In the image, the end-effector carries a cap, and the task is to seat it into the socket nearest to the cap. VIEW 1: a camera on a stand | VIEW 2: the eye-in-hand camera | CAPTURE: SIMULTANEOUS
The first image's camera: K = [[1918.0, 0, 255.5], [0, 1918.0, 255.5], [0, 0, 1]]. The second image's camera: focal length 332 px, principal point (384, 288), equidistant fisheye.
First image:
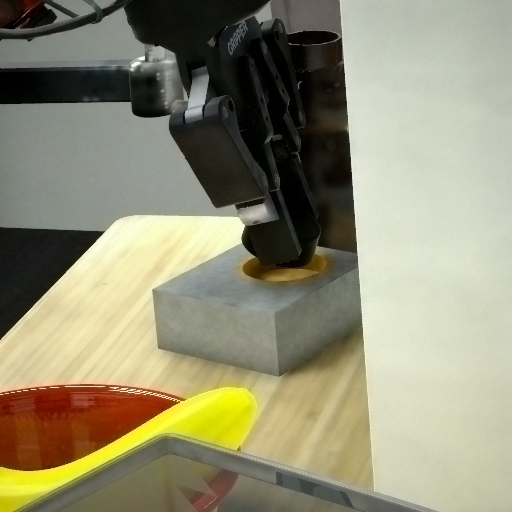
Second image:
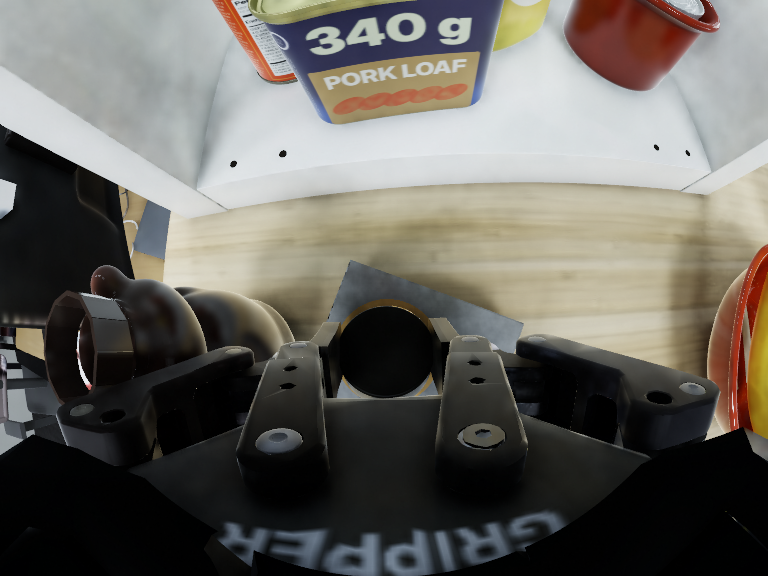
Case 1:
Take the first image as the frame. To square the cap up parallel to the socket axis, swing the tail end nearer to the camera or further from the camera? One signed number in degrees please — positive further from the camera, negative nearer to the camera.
+11
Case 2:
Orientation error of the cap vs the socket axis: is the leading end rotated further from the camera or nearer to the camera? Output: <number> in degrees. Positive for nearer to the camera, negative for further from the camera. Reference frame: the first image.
-11
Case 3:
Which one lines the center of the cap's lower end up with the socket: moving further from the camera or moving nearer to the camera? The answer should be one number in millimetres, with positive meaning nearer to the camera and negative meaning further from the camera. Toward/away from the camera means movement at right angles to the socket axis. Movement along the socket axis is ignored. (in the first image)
0.0
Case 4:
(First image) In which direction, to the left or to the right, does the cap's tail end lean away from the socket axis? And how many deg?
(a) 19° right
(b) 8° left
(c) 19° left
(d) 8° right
a
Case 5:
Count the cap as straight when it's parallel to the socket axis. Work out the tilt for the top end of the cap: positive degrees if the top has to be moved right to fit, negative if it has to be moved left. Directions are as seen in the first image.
-19°
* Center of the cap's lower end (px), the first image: (277, 247)
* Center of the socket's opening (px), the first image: (284, 265)
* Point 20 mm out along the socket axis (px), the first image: (281, 229)
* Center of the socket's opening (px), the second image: (386, 352)
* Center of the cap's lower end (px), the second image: (386, 361)
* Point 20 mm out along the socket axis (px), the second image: (382, 356)
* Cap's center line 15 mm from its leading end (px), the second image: (385, 350)
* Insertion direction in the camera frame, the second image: [0.10, 0.12, 0.99]
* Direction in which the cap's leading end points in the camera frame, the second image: [0.03, 0.48, 0.88]
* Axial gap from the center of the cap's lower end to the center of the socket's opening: 10.5 mm
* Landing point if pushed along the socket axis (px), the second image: (388, 358)
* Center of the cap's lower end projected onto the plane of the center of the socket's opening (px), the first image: (278, 266)
